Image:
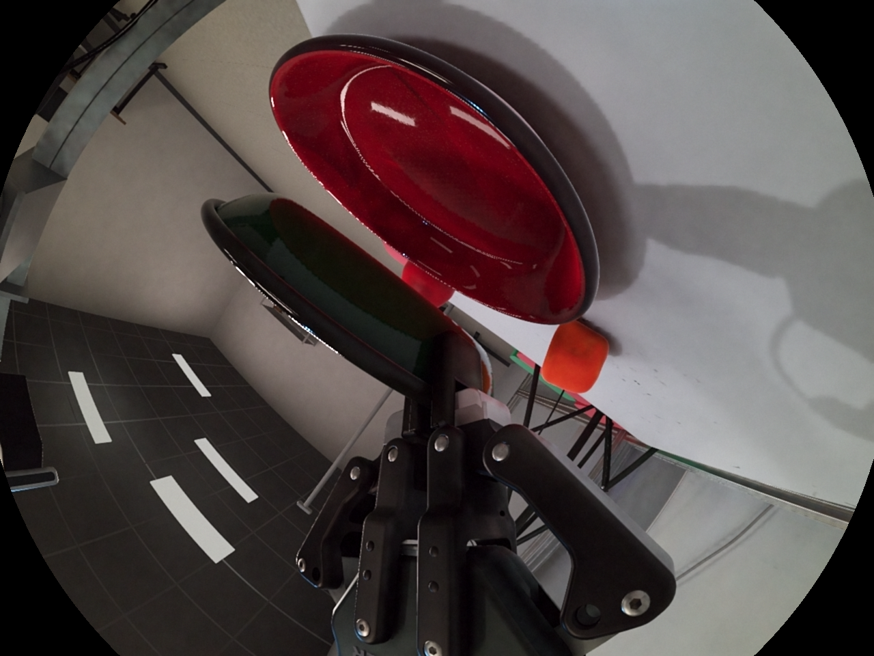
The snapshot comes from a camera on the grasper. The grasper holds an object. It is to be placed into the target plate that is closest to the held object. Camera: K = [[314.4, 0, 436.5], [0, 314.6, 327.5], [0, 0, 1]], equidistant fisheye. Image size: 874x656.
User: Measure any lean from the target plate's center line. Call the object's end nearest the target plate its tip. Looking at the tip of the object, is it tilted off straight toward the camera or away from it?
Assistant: Toward

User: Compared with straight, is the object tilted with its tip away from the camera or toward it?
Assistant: It's tilted with its tip toward the camera.
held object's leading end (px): [383, 271]
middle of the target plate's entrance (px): [409, 211]
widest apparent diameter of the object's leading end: 259 px
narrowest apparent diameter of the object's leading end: 10 px
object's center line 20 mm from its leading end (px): [364, 296]
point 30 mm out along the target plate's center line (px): [379, 247]
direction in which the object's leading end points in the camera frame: [0.61, -0.79, -0.01]
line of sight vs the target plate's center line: 72°
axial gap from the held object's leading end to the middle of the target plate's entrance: 40.4 mm
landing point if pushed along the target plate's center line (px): [420, 224]
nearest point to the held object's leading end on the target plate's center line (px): [369, 260]
